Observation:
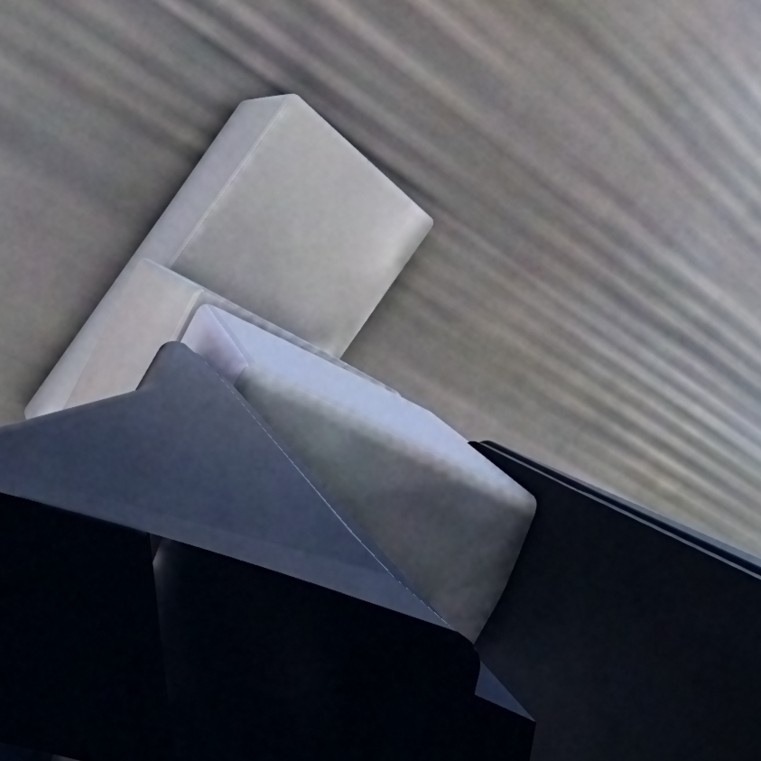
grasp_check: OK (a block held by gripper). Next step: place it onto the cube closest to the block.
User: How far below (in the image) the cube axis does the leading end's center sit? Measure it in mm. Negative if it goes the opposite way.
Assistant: 0

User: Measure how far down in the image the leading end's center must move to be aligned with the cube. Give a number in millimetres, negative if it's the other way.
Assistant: 0

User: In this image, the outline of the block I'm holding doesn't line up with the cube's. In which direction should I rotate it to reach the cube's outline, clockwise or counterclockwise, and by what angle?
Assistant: Clockwise, 2°.

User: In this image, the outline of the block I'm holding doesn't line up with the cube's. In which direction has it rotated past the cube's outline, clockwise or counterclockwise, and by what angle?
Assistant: Counterclockwise, 2°.

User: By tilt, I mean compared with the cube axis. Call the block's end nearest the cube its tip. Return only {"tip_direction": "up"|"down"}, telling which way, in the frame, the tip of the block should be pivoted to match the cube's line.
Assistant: {"tip_direction": "up"}

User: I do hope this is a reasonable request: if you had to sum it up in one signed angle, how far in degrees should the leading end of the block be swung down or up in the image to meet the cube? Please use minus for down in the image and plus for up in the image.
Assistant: +2°

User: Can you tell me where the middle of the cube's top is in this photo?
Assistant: x=252, y=462

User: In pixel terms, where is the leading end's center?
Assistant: x=260, y=478

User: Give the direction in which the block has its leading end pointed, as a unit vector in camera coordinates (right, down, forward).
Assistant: [-0.21, -0.24, 0.95]

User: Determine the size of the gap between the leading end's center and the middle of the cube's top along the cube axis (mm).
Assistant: 4 mm

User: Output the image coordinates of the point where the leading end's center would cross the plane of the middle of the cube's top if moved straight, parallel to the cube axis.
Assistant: x=249, y=466
